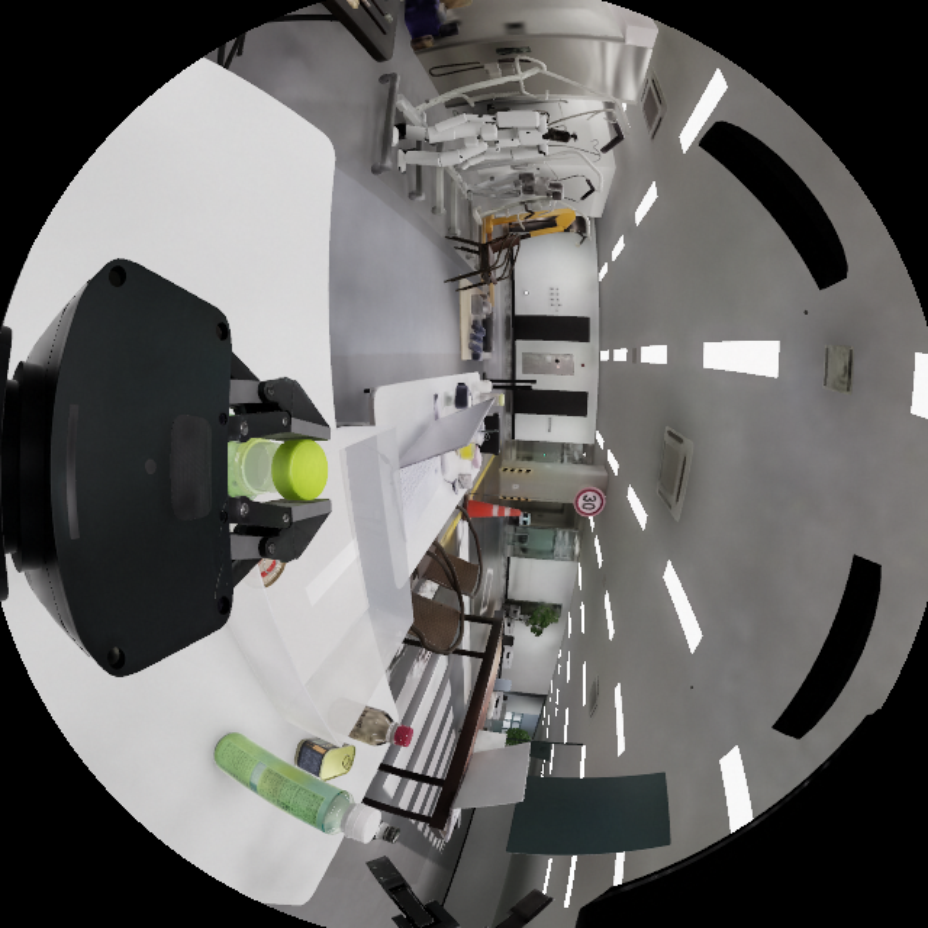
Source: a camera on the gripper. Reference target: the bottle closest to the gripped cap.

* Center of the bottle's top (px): (275, 467)
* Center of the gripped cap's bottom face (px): (293, 470)
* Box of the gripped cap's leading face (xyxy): [271, 439, 312, 500]
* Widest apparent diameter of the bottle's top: 50 px
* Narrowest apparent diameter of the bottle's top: 34 px
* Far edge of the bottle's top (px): (291, 469)
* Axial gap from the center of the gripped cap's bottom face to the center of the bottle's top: 11 mm
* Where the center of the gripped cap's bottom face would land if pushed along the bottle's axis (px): (277, 468)
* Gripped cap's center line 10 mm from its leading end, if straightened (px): (308, 471)

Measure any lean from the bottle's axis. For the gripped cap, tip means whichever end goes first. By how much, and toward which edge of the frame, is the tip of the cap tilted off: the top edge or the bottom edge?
4.0° toward the bottom edge

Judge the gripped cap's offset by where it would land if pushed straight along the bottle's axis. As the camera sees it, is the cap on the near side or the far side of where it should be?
the far side

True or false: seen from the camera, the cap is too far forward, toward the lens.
False
